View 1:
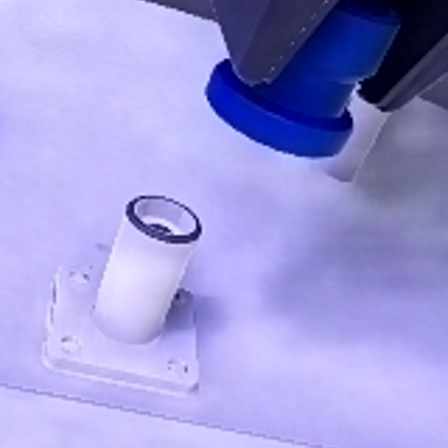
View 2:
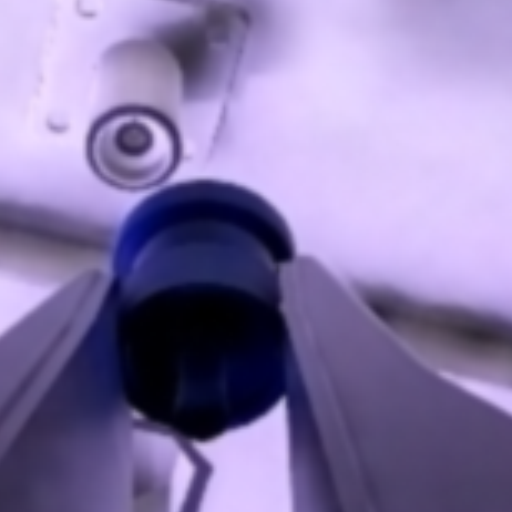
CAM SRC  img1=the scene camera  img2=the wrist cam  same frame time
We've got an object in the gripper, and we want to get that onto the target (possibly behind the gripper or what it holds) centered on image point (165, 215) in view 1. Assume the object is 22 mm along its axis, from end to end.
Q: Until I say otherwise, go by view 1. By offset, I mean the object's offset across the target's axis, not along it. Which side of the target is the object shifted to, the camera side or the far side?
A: The far side, 1 mm.
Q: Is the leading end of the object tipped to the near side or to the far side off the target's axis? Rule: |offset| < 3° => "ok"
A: ok
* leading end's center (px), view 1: (273, 119)
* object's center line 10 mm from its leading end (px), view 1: (315, 32)
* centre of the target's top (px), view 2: (133, 150)
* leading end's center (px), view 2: (204, 256)
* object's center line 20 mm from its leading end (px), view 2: (206, 409)
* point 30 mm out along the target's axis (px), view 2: (122, 344)
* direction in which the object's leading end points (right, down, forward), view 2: [0.06, -0.59, 0.80]
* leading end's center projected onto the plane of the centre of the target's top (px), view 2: (202, 172)
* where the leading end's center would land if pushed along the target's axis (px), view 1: (222, 233)
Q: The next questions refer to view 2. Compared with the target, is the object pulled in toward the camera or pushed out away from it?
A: Pushed out
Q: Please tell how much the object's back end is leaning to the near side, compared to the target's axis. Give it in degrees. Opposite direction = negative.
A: -1
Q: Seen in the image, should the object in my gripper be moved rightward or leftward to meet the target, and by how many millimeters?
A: Leftward, 6 mm
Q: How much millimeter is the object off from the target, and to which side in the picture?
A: 6 mm to the right
